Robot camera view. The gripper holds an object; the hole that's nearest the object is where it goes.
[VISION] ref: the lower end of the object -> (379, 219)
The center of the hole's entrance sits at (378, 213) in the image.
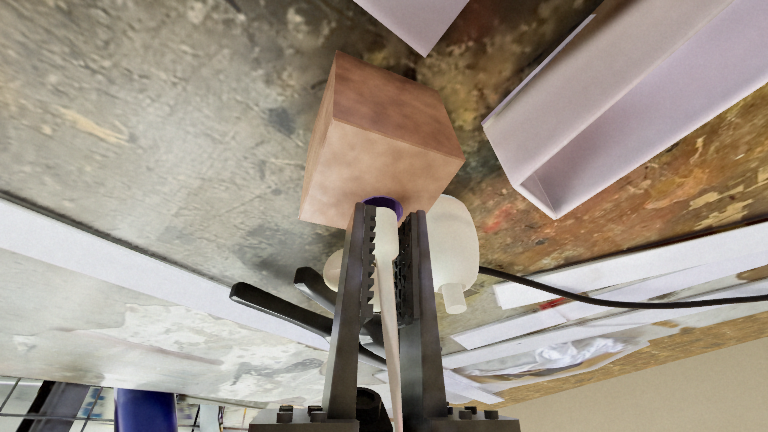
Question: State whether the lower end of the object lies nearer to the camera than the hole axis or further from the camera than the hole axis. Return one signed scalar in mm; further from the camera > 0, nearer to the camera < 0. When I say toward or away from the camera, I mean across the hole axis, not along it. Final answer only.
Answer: -1.9
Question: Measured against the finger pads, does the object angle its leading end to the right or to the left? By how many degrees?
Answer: 1° left
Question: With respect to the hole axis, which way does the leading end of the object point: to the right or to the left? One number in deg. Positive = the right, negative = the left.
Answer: 0
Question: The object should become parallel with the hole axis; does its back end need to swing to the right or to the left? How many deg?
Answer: 0°
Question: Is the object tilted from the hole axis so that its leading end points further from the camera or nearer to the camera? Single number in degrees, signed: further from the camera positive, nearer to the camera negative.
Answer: 1
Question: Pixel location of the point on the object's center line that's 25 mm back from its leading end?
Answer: (384, 270)
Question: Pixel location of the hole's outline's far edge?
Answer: (380, 227)
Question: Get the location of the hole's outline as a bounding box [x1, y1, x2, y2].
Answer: [356, 197, 401, 227]
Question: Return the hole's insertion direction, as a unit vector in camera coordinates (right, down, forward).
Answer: [-0.08, -0.73, 0.68]
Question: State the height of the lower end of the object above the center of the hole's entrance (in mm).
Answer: 5.2
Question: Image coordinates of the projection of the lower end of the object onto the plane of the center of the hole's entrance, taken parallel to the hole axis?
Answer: (378, 210)
